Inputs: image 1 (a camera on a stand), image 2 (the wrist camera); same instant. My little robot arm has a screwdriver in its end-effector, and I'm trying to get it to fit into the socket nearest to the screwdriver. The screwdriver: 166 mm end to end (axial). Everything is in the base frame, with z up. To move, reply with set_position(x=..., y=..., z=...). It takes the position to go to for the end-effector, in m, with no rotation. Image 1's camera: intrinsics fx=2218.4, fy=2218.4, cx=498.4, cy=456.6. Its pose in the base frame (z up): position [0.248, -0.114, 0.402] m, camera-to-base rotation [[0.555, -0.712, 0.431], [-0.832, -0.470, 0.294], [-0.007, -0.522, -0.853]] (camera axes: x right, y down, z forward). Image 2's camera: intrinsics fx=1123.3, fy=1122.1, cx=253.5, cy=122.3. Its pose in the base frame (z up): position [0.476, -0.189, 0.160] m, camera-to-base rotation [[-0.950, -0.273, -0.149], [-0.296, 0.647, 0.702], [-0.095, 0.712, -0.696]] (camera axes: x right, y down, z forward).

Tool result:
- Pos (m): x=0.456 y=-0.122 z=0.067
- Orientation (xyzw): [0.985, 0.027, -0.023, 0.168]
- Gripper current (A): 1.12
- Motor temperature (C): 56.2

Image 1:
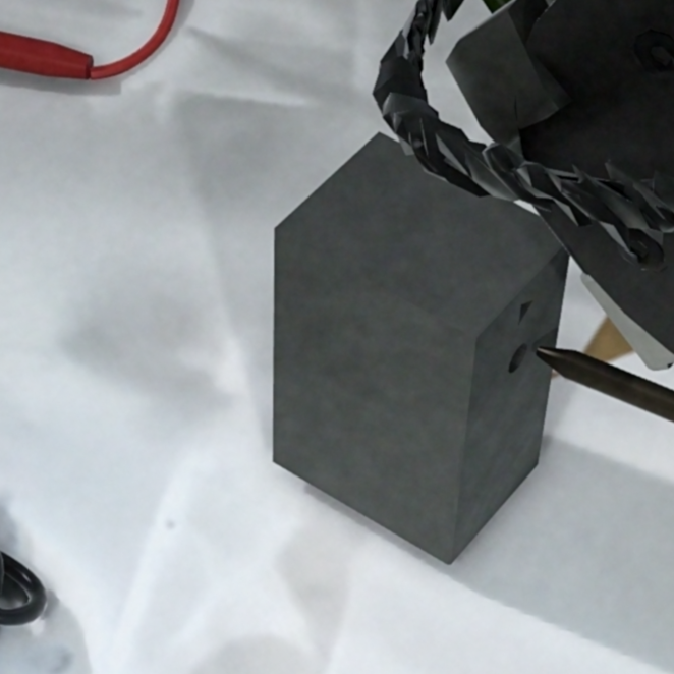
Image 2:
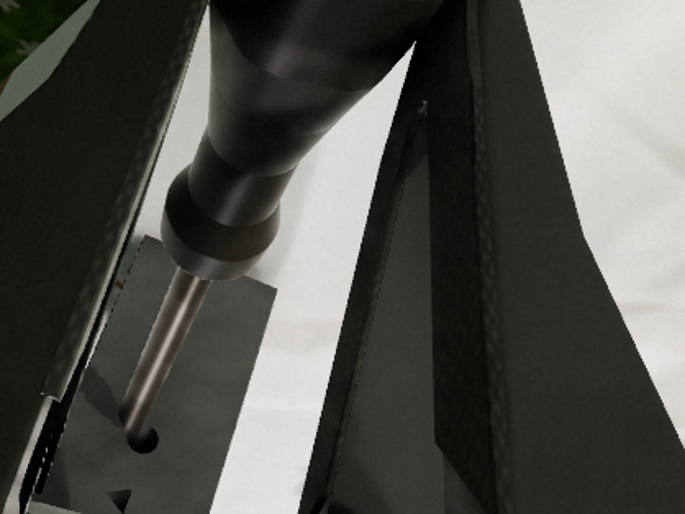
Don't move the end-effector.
set_position(x=0.456, y=-0.122, z=0.067)

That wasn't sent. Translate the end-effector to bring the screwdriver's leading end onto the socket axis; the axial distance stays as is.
set_position(x=0.452, y=-0.122, z=0.068)

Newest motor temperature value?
56.2 C
